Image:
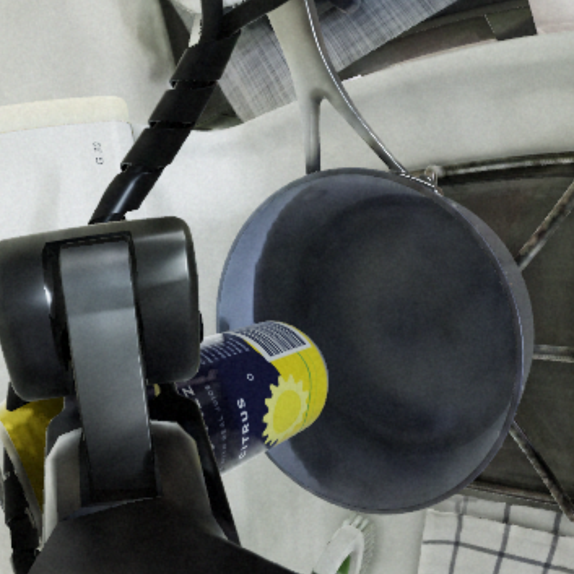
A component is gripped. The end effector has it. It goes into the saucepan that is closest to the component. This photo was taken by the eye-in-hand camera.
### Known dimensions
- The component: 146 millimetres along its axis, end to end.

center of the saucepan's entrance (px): (342, 351)
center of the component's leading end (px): (288, 373)
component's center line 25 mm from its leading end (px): (256, 386)
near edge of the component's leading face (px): (325, 358)
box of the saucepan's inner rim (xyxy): [220, 175, 515, 508]
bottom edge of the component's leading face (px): (306, 418)
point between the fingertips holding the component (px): (129, 423)
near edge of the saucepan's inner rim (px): (501, 284)
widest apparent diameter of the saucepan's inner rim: 341 px
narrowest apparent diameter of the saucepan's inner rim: 287 px
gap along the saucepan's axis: 1 mm
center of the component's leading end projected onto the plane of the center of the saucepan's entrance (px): (290, 372)
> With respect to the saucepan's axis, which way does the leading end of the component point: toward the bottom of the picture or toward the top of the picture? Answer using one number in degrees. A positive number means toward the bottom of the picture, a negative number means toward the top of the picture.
0
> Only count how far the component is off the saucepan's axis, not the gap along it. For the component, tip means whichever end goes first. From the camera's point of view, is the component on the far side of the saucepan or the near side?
The far side
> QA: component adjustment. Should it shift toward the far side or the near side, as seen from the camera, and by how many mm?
Near side, 34 mm
